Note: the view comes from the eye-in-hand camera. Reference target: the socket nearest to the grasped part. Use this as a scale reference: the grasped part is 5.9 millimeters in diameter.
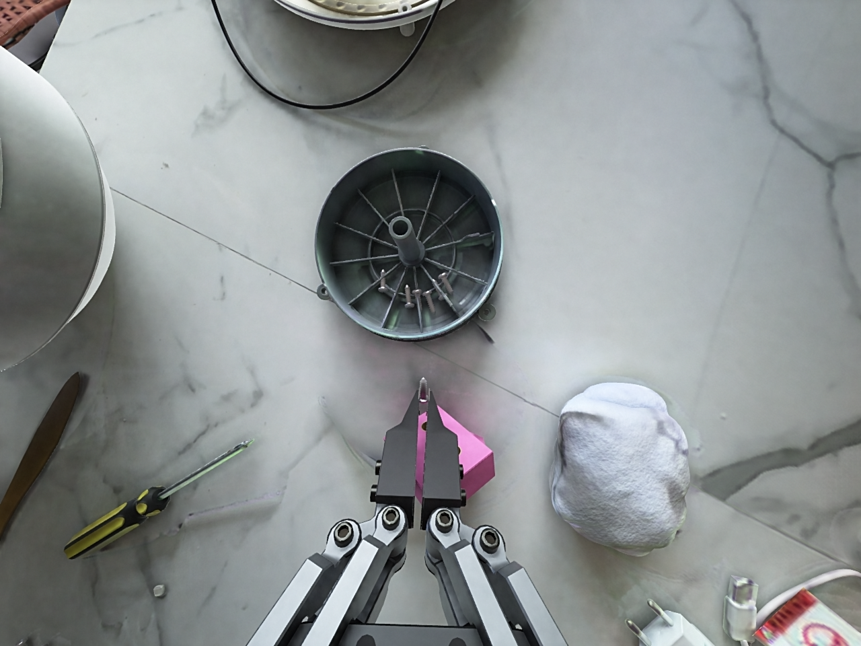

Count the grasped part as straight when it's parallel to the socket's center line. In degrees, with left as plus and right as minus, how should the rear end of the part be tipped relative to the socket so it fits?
+9°
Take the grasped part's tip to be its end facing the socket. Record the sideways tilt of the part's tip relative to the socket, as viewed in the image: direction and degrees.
Left, 9°
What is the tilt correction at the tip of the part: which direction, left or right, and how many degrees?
Right, 9°
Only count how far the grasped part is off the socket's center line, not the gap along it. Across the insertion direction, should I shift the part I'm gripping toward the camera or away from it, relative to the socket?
I should shift it toward the camera.
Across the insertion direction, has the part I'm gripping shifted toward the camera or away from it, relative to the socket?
It has shifted away from the camera.
